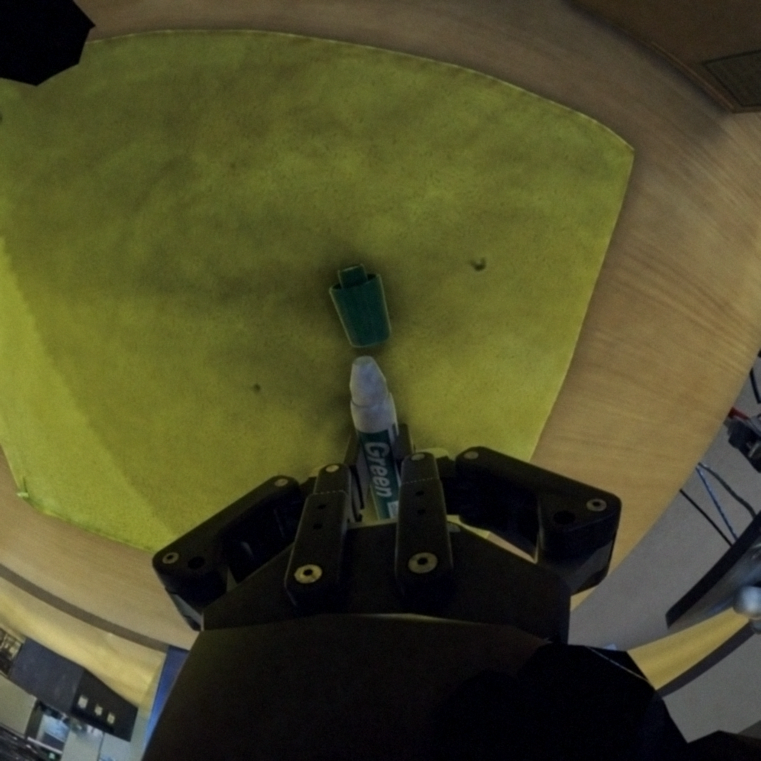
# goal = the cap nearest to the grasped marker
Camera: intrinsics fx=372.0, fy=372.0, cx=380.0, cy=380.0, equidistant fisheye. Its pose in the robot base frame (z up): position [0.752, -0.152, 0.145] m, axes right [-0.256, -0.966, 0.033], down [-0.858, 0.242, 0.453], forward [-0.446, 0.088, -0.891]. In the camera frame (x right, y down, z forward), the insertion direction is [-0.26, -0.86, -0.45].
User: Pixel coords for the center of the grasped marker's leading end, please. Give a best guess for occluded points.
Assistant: (363, 360)

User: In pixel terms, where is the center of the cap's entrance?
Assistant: (371, 338)

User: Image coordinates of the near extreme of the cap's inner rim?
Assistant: (373, 344)

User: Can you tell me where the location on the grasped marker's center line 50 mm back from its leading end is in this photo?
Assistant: (383, 459)

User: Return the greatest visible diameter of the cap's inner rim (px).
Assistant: 39 px

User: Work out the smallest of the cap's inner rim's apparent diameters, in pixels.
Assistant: 13 px

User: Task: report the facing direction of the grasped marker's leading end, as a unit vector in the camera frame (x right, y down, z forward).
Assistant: [-0.16, -0.86, -0.48]

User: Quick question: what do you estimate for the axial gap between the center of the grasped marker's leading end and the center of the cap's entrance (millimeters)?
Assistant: 7.2 mm

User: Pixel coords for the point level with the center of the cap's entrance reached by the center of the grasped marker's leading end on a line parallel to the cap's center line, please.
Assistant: (357, 343)

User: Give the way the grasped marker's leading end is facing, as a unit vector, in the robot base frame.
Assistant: [0.99, -0.10, 0.03]

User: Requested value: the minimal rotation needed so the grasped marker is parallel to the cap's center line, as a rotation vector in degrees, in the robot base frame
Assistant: [0, 1, 6]

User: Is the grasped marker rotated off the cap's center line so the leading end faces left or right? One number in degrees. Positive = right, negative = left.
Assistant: 5.4

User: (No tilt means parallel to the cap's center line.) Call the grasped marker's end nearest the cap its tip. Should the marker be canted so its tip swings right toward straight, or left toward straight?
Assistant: Left

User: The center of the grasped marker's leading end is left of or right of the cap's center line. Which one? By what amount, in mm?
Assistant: left, 5.3 mm

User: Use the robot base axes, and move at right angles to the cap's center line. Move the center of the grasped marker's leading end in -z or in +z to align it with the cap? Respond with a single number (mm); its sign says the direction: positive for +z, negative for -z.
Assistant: -2.1

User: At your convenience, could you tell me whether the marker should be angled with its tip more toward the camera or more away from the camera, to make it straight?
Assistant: Away

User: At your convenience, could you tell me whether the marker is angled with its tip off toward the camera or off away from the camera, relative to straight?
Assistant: Toward

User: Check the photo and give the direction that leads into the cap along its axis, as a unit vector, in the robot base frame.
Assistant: [1.00, 0.00, 0.01]
